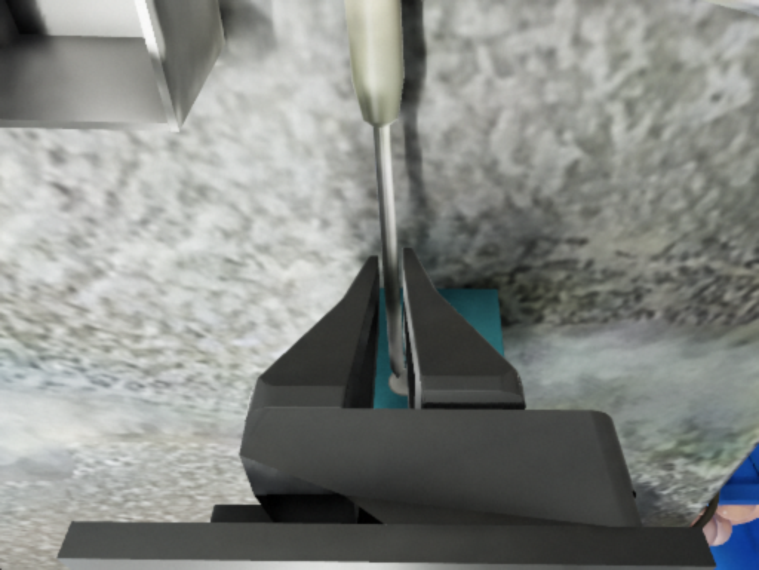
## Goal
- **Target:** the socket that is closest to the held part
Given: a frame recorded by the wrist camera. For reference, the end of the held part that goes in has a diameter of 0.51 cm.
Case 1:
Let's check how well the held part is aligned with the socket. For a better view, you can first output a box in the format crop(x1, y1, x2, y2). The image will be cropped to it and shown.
crop(290, 280, 440, 430)
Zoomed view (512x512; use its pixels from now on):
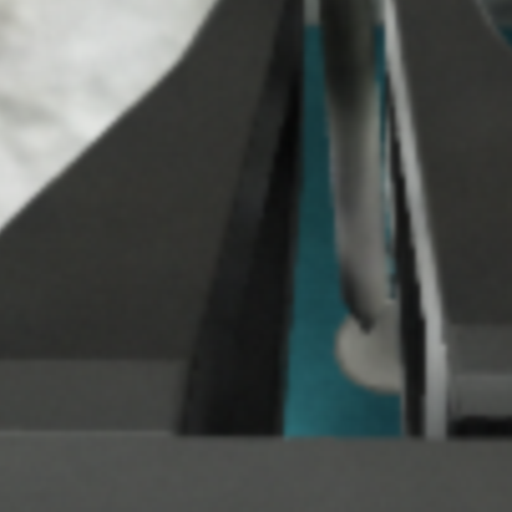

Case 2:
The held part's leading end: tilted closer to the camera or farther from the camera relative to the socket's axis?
Closer

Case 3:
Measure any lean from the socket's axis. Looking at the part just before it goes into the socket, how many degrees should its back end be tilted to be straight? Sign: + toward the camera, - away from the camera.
+15.0°

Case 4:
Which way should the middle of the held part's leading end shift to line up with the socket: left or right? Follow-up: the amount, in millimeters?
2 mm right
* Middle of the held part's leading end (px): (367, 331)
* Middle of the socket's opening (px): (391, 345)
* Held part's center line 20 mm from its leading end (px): (357, 174)
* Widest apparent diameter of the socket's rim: 102 px
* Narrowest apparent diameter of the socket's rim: 83 px
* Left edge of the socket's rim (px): (340, 348)
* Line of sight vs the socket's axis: 35.1 deg
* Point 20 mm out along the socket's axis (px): (383, 225)
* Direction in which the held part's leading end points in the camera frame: [0.07, 0.87, 0.50]
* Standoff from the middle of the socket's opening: 2 mm
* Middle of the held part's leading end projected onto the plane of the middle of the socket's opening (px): (368, 343)
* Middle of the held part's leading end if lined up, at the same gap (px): (390, 333)
